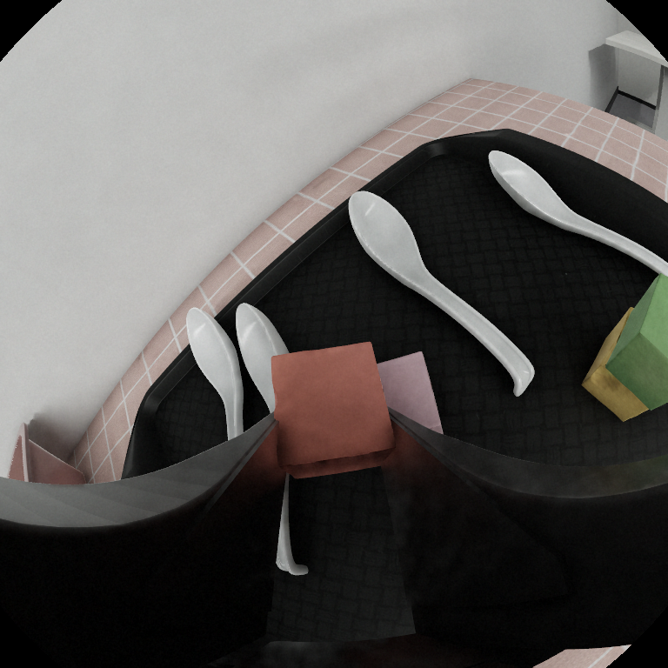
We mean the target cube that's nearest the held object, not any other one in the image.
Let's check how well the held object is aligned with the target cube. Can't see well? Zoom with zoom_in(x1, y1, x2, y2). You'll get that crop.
zoom_in(180, 260, 460, 540)
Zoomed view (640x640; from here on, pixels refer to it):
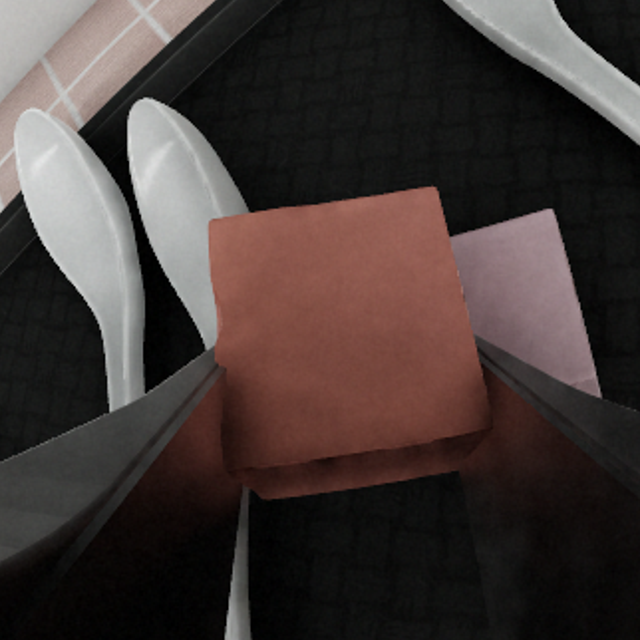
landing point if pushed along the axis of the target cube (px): [365, 392]
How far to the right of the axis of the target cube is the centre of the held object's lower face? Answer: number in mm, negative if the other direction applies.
-22
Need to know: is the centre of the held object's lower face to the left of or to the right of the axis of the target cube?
left
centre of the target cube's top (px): [481, 313]
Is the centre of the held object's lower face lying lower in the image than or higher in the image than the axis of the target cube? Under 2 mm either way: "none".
lower
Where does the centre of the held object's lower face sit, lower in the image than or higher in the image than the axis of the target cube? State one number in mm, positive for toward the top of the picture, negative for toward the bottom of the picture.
-12
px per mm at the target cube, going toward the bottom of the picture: 5.3
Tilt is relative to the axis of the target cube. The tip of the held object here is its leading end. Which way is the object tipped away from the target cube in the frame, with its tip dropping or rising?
dropping
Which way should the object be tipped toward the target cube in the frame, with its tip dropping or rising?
rising
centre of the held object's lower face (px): [347, 384]
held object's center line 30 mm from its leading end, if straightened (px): [262, 345]
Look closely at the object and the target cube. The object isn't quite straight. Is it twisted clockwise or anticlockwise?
anticlockwise
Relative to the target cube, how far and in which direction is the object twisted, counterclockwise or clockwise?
It's twisted 2.4° counterclockwise.
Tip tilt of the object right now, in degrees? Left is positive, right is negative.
+19.9°
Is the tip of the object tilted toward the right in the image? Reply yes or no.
no
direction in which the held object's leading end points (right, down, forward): [0.03, 0.56, 0.83]
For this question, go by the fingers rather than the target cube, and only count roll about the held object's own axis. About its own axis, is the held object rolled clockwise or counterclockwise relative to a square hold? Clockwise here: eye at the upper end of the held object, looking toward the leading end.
counterclockwise
